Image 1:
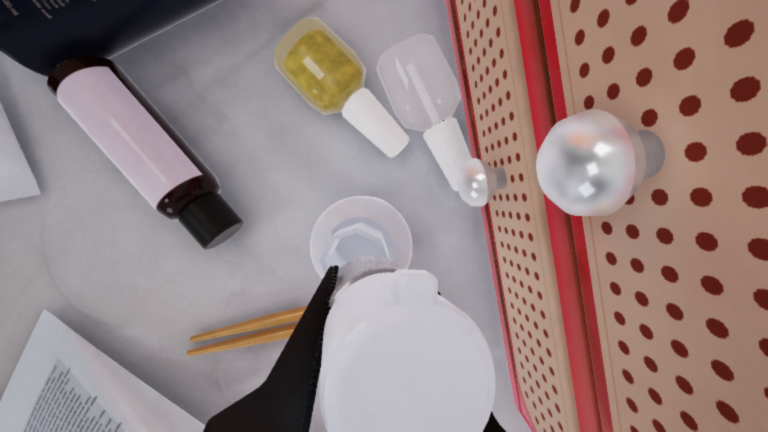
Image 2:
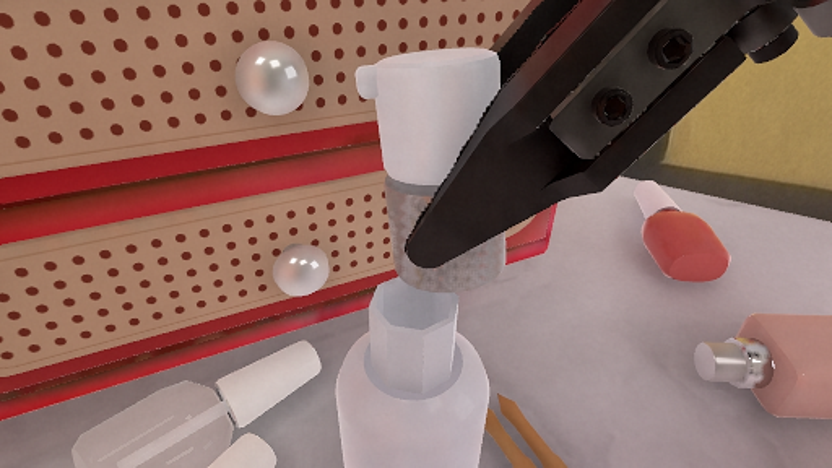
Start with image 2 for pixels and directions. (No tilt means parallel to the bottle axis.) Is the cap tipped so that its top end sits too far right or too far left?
left

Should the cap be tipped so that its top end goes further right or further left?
right

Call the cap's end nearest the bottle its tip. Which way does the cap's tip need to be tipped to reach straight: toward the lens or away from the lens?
Away from the lens, by 8°.

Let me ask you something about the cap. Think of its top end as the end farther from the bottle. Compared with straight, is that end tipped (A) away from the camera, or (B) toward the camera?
A

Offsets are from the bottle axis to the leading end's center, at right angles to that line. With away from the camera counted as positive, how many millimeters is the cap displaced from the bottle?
7 mm

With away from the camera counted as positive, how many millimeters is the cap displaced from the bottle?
7 mm

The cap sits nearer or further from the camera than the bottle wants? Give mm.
Further, 7 mm.

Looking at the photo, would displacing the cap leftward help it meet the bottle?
Yes

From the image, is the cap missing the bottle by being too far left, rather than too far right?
No

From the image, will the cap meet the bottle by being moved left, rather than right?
Yes
